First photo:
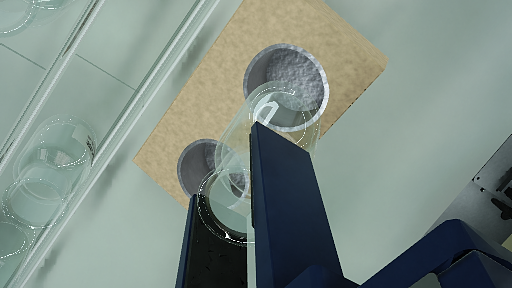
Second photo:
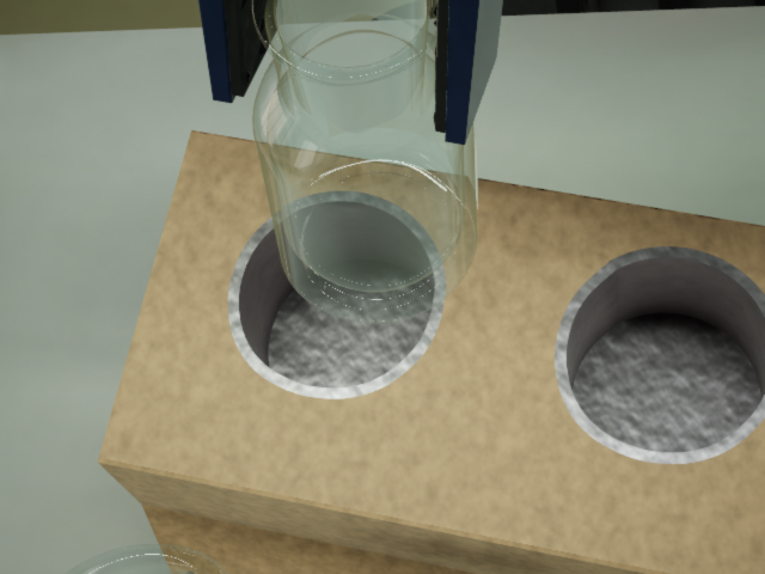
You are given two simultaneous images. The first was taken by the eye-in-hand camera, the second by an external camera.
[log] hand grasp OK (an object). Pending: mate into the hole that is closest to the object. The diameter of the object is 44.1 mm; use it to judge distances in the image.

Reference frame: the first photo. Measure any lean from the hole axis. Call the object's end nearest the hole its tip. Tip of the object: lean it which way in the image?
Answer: Right
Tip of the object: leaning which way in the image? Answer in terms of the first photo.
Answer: Left
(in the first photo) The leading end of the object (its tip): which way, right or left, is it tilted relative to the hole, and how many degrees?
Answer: Left, 6°
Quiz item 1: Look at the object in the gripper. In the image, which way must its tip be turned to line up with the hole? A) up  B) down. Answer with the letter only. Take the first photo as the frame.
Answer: B
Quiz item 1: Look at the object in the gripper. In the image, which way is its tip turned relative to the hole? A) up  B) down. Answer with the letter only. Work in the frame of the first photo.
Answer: A
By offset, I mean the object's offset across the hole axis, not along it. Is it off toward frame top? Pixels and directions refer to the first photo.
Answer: No
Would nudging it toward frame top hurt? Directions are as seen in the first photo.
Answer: No
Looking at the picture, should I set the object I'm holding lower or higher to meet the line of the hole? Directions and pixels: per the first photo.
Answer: higher
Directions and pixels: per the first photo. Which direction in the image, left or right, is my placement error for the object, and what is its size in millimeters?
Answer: Right, 2 mm
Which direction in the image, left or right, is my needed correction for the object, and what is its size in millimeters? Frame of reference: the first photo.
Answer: Left, 2 mm
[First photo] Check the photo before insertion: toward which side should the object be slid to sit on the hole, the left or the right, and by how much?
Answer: The left, 2 mm
